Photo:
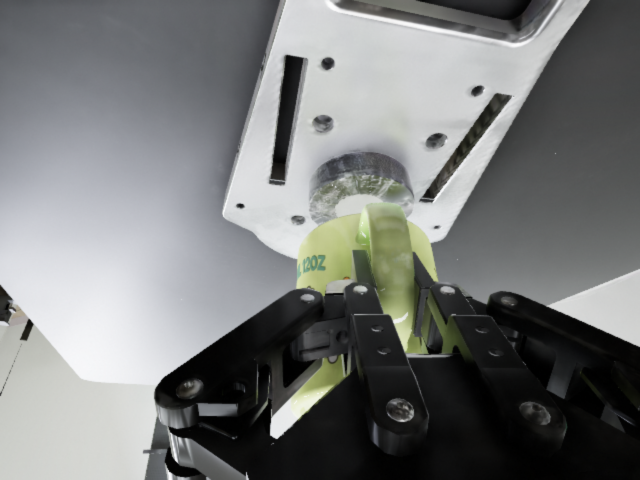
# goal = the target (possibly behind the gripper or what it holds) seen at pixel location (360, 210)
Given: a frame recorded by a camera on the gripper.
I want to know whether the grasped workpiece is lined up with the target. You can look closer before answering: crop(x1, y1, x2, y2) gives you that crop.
crop(270, 110, 490, 330)
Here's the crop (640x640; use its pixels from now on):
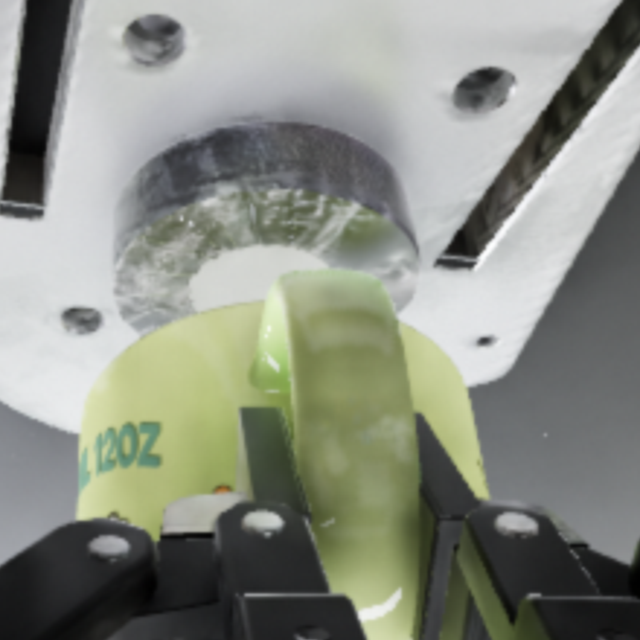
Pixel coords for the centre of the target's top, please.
(264, 293)
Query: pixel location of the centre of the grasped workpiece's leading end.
(271, 427)
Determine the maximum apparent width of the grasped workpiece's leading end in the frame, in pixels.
387 px
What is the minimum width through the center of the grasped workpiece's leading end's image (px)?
229 px
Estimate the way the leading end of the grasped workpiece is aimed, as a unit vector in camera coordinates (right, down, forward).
[0.01, -0.78, 0.63]
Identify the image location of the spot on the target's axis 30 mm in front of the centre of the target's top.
(272, 405)
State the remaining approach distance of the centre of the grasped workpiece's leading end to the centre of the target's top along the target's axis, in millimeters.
31.0 mm
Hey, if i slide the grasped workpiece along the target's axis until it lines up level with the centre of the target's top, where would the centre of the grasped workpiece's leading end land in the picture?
(263, 313)
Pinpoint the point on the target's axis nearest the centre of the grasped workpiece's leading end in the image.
(272, 408)
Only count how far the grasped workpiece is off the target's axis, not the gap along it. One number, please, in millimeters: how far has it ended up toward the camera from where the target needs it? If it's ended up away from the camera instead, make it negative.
-8.4 mm
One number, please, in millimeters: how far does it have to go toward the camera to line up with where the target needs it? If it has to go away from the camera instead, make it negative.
+8.4 mm
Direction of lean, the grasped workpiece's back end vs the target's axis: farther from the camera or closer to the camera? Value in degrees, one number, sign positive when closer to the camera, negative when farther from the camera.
8.2
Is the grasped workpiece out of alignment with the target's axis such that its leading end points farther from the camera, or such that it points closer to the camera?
farther
